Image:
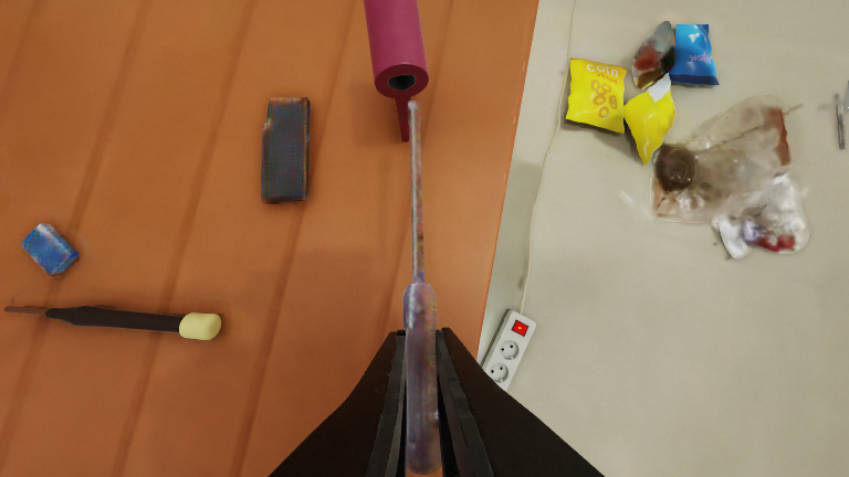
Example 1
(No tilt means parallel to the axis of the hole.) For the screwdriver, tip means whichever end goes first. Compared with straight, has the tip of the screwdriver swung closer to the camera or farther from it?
farther

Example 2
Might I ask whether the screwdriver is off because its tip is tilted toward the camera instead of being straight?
No

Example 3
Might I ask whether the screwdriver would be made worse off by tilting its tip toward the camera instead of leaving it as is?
No

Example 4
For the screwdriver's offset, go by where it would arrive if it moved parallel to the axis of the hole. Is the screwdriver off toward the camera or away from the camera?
away from the camera

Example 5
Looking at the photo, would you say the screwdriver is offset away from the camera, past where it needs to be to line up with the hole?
Yes

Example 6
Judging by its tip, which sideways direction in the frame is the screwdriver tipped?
Right

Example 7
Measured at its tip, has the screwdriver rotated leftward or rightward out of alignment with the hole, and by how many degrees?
Rightward, 6°

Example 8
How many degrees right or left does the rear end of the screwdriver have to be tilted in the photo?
6° right.

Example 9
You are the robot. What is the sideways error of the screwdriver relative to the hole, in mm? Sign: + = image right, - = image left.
+3.7 mm

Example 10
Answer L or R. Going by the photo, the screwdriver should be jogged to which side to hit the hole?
L

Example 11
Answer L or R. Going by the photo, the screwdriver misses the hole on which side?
R
